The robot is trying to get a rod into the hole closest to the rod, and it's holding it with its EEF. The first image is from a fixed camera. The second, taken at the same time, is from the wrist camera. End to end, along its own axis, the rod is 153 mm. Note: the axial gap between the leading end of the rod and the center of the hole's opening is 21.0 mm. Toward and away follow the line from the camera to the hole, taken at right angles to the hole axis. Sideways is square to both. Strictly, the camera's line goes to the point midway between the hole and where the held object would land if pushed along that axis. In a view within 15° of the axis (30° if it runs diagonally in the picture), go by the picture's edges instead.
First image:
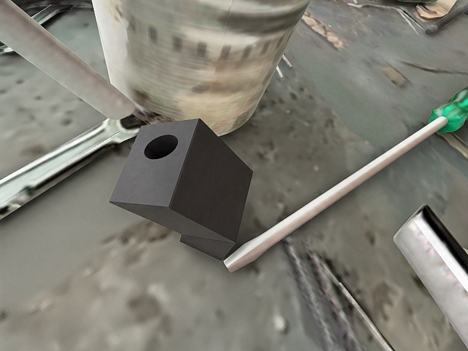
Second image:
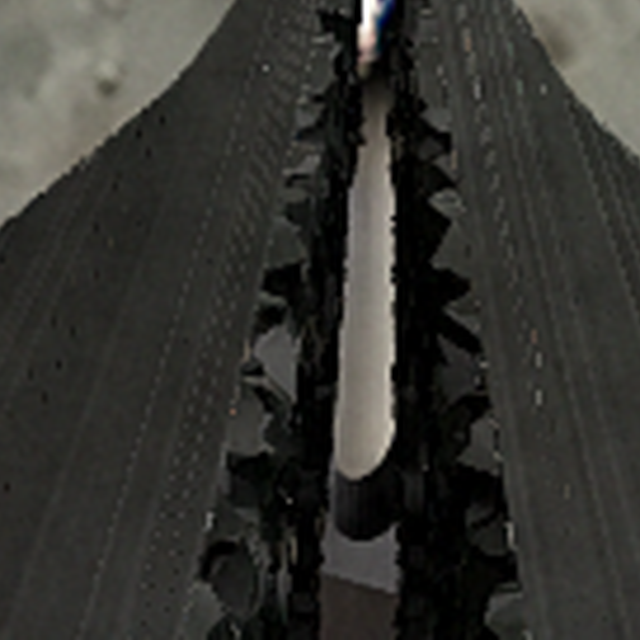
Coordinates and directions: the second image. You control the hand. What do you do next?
Move the rod 3 mm away from the camera. Then slide it straight in.
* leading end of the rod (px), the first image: (123, 112)
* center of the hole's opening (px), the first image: (160, 146)
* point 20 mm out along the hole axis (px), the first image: (118, 115)
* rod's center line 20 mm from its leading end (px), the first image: (63, 66)
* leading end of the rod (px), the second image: (364, 439)
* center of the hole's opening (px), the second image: (370, 490)
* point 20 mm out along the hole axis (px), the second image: (371, 421)
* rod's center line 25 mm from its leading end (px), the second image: (368, 330)
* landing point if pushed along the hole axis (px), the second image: (364, 510)
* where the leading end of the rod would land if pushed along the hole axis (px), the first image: (167, 145)
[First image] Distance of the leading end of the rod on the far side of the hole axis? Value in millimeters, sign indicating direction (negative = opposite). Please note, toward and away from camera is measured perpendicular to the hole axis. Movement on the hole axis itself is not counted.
-3
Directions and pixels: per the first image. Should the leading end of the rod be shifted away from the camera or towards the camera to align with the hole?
away
